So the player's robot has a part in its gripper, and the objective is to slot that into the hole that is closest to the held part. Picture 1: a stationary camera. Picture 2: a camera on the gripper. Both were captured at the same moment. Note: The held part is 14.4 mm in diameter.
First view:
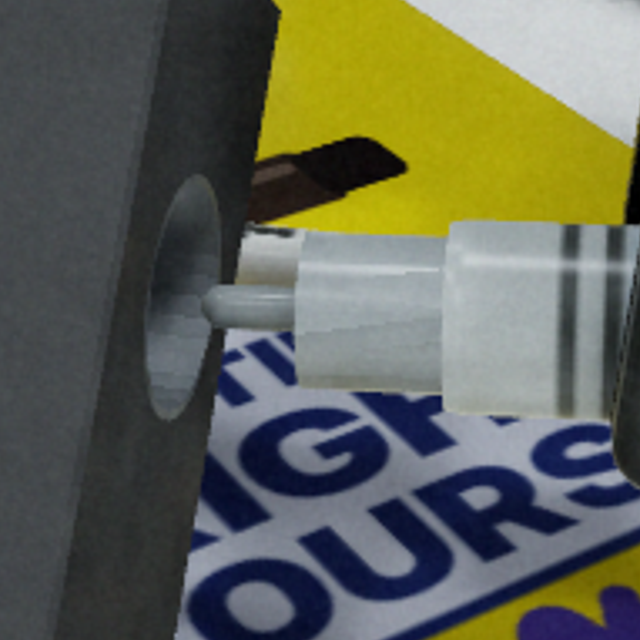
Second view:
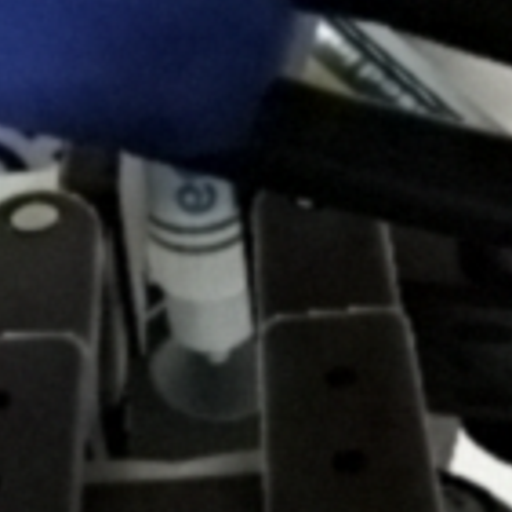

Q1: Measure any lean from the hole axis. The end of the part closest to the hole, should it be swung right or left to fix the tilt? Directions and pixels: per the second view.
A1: It should be swung left.
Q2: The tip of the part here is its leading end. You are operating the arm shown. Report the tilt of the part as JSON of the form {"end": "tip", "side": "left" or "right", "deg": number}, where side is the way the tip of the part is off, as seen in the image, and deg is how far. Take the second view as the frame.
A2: {"end": "tip", "side": "right", "deg": 8}
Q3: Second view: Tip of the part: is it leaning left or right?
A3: Right.
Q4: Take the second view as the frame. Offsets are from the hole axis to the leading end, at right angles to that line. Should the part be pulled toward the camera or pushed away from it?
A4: pulled
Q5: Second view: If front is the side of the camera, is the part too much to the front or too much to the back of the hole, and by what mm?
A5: Too much to the back, 0.7 mm.
